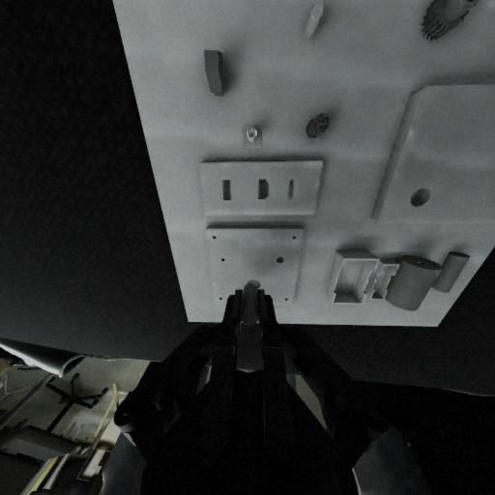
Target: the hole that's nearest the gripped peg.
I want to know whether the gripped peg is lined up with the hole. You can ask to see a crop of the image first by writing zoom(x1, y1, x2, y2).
zoom(190, 250, 290, 350)
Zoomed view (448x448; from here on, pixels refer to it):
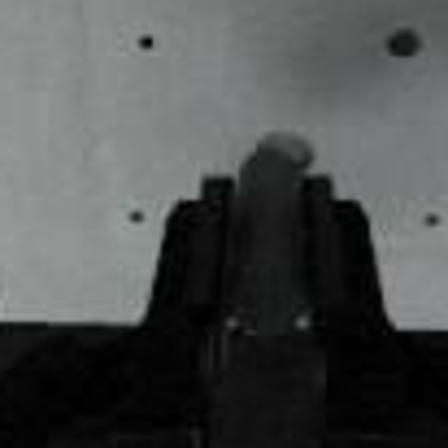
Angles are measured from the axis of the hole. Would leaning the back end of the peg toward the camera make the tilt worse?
Yes
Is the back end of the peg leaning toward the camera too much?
Yes
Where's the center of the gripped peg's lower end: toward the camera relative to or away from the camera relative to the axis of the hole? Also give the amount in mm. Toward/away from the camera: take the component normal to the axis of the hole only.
toward, 10 mm
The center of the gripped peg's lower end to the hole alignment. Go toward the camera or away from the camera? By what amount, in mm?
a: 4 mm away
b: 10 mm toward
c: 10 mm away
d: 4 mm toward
c
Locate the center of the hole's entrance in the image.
(284, 155)
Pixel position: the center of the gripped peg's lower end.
(268, 176)
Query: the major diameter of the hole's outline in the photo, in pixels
59 px
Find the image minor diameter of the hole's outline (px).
47 px
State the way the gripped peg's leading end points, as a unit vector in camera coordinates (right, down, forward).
[0.03, -0.22, 0.98]
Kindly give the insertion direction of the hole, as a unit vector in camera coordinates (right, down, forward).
[0.03, -0.42, 0.91]
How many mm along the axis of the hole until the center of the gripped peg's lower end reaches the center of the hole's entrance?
21 mm
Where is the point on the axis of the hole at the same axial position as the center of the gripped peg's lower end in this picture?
(285, 206)
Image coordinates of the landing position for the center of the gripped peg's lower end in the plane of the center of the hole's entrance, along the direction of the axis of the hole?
(269, 128)
